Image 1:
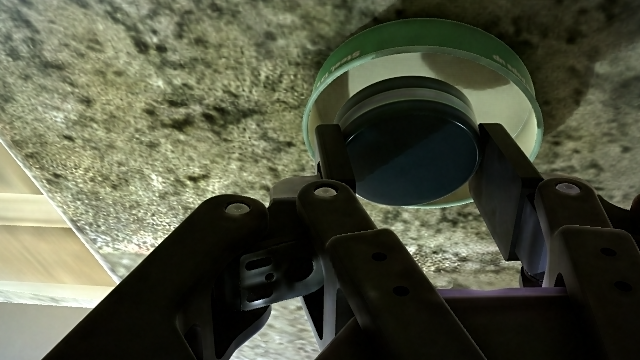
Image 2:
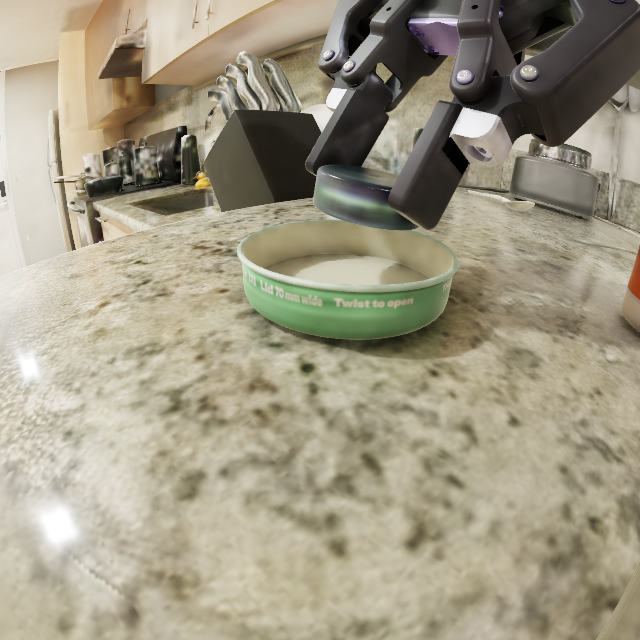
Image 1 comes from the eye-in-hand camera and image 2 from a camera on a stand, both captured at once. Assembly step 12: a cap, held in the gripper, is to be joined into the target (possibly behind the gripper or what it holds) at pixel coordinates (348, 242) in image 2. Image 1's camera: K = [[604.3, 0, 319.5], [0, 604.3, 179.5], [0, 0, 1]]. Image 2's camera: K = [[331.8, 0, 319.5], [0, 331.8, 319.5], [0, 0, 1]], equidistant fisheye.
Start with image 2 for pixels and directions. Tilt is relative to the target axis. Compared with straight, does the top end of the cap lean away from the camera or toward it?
toward
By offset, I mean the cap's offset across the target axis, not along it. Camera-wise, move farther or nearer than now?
Nearer
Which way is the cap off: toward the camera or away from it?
Away from the camera, 14 mm.
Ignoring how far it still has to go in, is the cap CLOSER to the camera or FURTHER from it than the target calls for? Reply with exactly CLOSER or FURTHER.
FURTHER
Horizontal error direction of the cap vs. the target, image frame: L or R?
R
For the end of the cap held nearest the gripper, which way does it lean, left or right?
right
